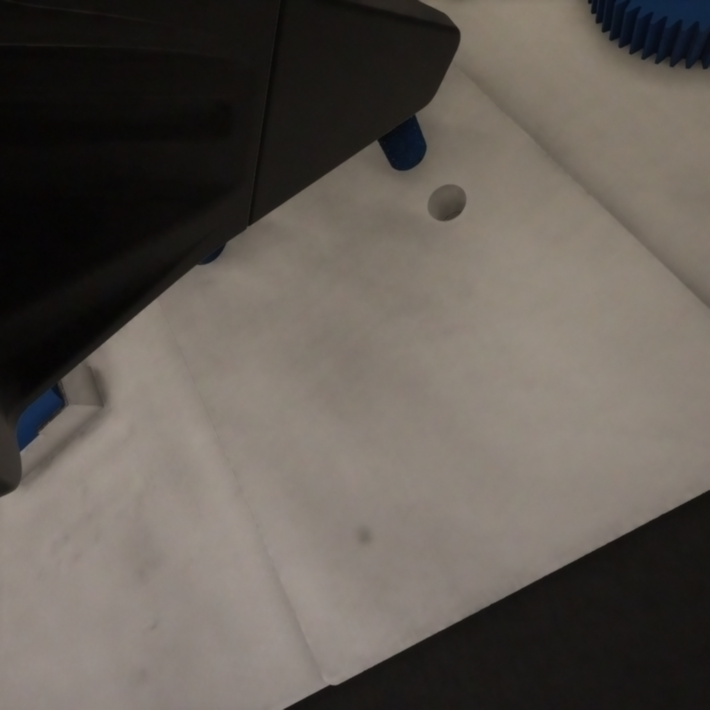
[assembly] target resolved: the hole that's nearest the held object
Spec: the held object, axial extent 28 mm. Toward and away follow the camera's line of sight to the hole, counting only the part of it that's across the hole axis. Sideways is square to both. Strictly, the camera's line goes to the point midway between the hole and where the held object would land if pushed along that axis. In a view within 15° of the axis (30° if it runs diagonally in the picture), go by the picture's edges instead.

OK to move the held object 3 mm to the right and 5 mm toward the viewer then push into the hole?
Yes. It's already straight, so go ahead.

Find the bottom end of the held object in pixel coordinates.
(407, 152)

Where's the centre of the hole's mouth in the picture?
(446, 202)

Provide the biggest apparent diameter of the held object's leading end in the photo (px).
42 px

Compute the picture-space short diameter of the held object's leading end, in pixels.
32 px

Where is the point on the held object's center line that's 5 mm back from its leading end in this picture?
(400, 137)

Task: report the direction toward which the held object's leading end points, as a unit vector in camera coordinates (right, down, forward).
[0.39, 0.19, 0.90]

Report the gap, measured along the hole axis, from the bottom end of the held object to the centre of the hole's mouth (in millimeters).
16 mm

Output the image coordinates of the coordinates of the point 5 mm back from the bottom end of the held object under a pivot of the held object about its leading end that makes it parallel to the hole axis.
(399, 137)

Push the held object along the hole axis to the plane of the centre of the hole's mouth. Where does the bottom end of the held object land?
(427, 192)
